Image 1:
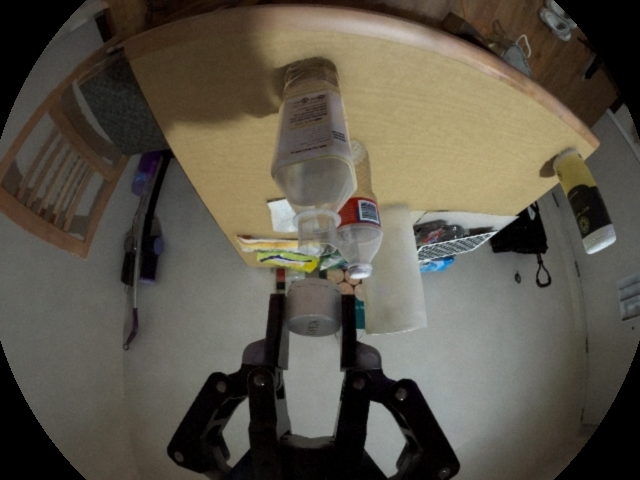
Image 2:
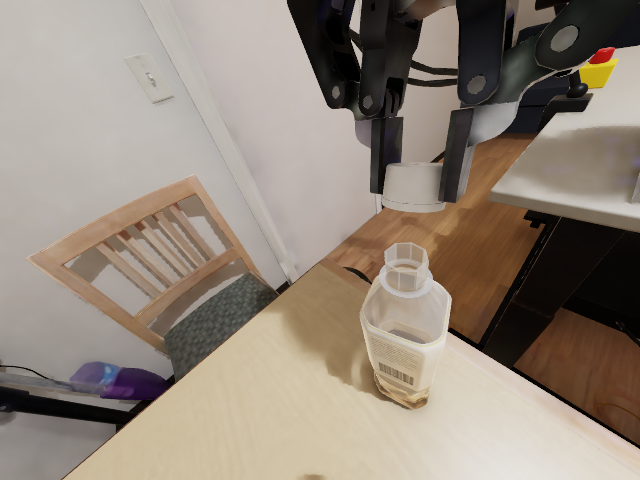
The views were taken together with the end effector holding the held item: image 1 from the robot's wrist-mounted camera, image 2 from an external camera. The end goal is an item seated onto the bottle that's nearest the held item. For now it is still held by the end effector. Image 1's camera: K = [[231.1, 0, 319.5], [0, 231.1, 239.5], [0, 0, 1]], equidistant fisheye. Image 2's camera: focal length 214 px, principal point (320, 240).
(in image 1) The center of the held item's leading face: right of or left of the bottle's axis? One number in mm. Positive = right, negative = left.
-2.2
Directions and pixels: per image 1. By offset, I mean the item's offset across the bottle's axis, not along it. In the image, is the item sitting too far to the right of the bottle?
No
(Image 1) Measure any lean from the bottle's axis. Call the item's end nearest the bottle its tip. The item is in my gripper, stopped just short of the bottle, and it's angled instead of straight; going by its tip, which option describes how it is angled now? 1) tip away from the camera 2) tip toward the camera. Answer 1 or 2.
1
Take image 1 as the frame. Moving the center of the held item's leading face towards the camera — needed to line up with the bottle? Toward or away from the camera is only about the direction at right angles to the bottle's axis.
No
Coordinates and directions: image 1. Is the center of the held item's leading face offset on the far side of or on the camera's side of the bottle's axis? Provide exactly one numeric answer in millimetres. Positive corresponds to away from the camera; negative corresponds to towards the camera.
-10.3
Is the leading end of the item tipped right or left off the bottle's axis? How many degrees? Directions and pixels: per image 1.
4° right
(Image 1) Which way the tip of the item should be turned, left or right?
It should be turned to the left.
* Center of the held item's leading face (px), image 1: (314, 293)
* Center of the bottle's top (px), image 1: (317, 249)
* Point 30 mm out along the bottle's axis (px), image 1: (318, 296)
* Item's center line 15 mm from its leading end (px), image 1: (313, 317)
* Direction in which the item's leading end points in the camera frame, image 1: [0.04, -0.73, 0.68]
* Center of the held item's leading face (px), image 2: (412, 205)
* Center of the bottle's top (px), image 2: (405, 256)
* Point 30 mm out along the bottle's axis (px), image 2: (406, 215)
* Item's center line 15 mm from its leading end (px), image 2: (416, 176)
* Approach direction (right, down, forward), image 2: [0.23, 0.74, 0.63]
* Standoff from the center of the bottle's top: 29.6 mm
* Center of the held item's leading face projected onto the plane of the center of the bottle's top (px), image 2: (410, 244)
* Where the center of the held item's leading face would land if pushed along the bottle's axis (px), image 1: (313, 243)
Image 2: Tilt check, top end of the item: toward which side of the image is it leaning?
Right
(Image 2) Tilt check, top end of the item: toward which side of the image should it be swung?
Left
